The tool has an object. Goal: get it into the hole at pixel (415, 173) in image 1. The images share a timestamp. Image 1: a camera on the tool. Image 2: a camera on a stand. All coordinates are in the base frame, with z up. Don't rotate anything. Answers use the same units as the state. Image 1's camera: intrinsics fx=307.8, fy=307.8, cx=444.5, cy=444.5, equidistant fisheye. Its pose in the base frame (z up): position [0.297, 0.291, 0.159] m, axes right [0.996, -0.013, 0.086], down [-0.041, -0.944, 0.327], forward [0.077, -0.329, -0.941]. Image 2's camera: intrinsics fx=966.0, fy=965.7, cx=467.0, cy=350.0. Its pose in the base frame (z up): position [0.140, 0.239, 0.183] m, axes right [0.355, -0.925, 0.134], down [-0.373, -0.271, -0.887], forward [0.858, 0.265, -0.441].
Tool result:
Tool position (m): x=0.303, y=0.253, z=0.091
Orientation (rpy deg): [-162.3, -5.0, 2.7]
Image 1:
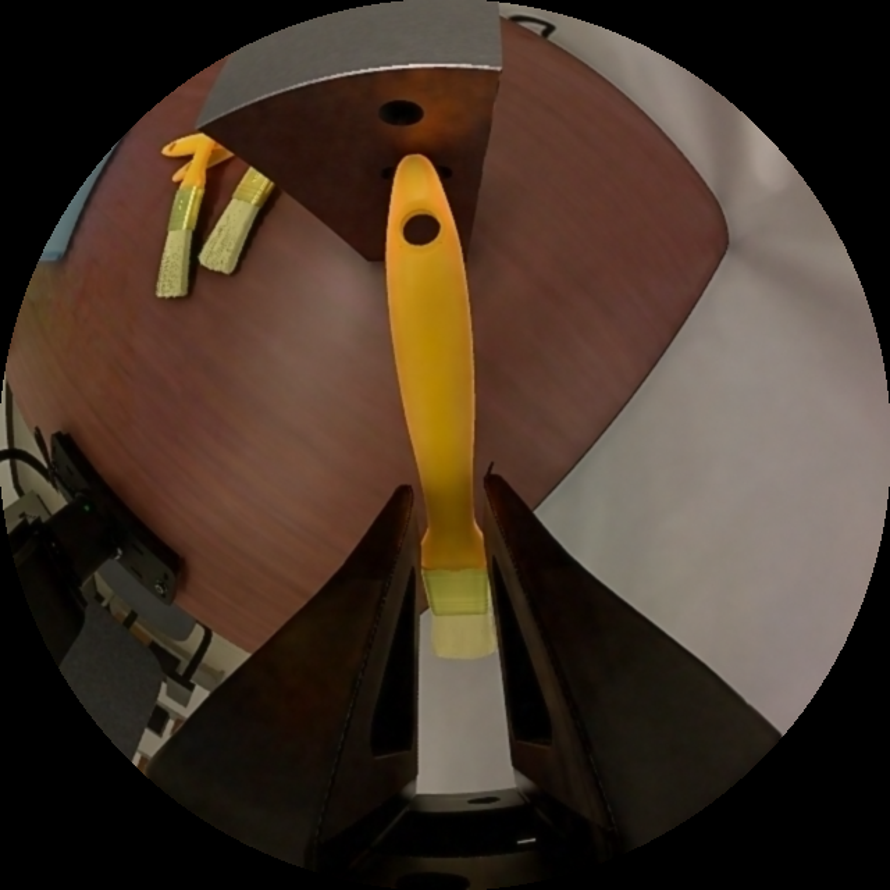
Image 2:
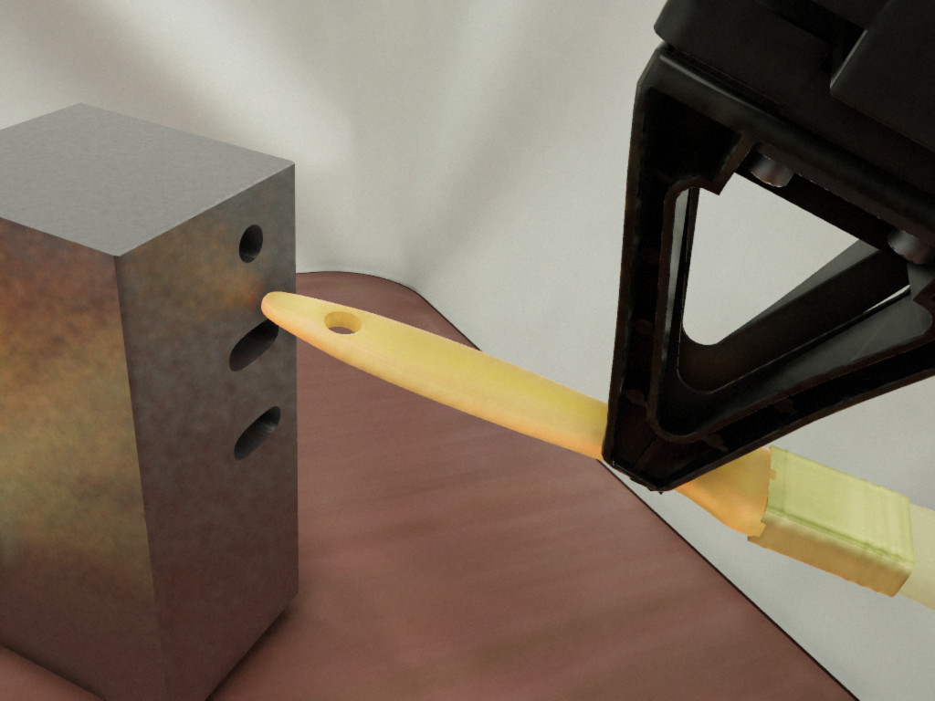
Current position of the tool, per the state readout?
x=0.303, y=0.253, z=0.091
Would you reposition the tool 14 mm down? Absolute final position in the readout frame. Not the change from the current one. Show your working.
Now at x=0.303, y=0.253, z=0.091
Move by x=0.000, y=0.000, z=-0.014
x: 0.303 + 0.000 = 0.303
y: 0.253 + 0.000 = 0.253
z: 0.091 - 0.014 = 0.077
So: x=0.303, y=0.253, z=0.077
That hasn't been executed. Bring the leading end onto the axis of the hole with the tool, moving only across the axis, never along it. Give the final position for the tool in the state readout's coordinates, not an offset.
x=0.303, y=0.253, z=0.080
